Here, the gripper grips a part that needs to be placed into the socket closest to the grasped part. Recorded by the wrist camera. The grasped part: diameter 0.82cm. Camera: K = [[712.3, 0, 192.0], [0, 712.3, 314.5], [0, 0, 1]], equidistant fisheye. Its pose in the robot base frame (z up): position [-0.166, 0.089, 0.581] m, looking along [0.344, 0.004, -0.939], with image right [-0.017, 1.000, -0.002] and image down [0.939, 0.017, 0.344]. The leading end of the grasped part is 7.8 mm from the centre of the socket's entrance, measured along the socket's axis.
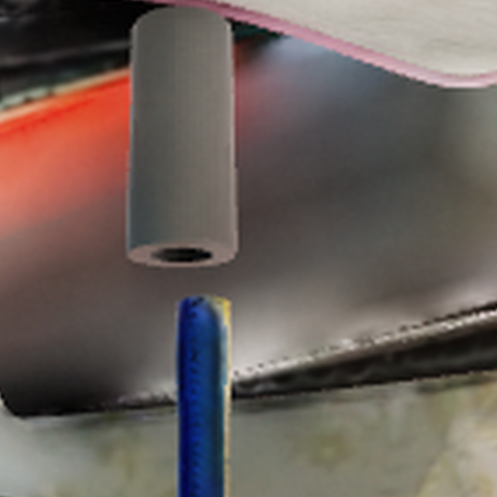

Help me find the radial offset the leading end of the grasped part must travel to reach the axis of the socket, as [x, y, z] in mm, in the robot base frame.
[0.1, -3.3, -0.1]
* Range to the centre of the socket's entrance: 11.1 cm
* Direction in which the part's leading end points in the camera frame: [0.01, -0.94, 0.33]
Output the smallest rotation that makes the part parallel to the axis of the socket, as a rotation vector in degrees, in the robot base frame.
[-1, 11, 0]
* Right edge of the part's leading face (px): (229, 305)
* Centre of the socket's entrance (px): (181, 255)
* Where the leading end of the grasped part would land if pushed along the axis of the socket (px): (203, 255)
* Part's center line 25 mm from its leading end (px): (202, 468)
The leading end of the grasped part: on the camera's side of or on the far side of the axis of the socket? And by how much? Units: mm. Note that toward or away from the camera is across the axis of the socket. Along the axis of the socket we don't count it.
Hard to tell from this view: probably between 6.0 mm to the camera's side and 4.0 mm to the far side. A closer look or another angle would help.
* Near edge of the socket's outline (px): (181, 247)
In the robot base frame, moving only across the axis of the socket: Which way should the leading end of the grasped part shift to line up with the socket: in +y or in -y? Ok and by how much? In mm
-y, 3.3 mm
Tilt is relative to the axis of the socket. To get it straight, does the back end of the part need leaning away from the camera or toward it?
Away from the camera
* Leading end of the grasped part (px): (203, 304)
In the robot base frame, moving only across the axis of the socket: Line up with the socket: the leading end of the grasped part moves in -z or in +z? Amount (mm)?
Unclear from this view: probably between 6.0 mm -z and 6.0 mm +z. A closer look or another angle would help.
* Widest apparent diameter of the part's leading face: 52 px
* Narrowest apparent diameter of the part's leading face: 18 px
